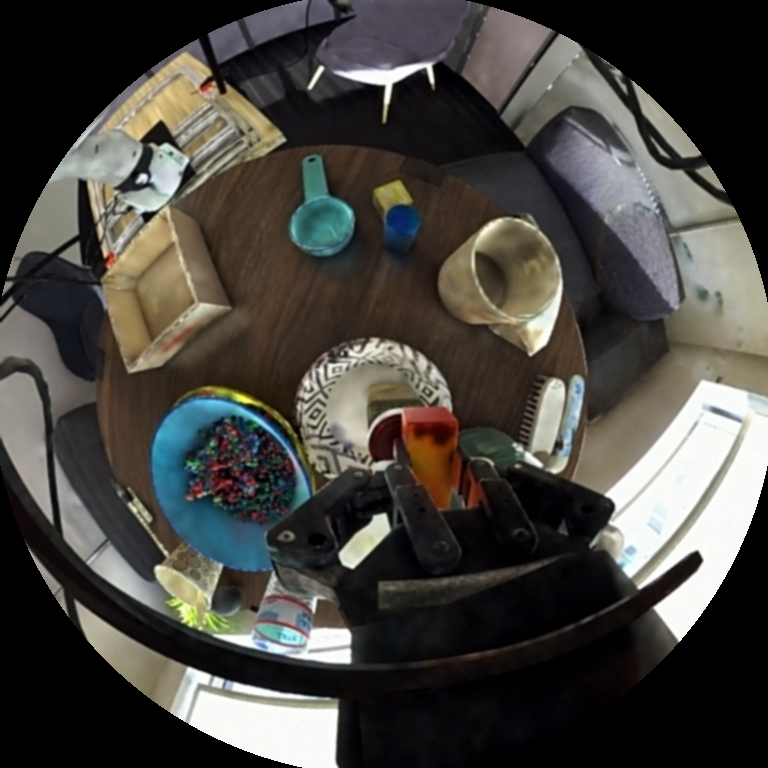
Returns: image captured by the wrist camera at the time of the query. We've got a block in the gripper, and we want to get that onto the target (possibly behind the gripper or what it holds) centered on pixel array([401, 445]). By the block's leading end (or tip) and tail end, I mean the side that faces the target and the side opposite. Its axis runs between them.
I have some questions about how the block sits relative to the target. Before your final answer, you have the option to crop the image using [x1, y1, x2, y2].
[290, 340, 480, 530]
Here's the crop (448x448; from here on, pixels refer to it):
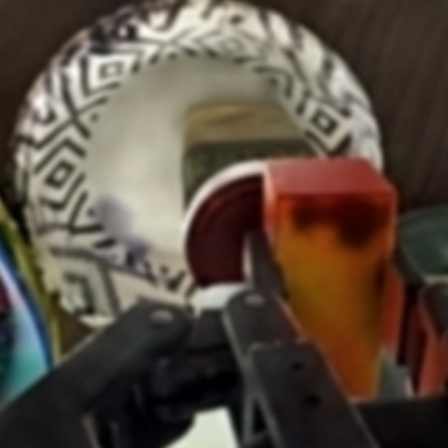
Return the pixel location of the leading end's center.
(312, 258)
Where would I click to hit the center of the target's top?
(263, 247)
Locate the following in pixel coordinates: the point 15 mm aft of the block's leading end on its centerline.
(321, 282)
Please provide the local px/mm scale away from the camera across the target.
3.2
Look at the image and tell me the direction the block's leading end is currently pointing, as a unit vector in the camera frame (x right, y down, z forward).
[-0.02, -0.20, 0.98]
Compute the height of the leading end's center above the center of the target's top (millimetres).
1.3
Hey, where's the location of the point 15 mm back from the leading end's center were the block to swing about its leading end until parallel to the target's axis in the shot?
(323, 281)
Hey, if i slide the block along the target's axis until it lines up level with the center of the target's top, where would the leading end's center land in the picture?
(311, 256)
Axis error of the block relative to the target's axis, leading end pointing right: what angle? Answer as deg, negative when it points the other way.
1.3
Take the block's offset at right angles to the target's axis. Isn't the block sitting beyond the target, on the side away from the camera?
Yes
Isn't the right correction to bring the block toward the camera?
Yes
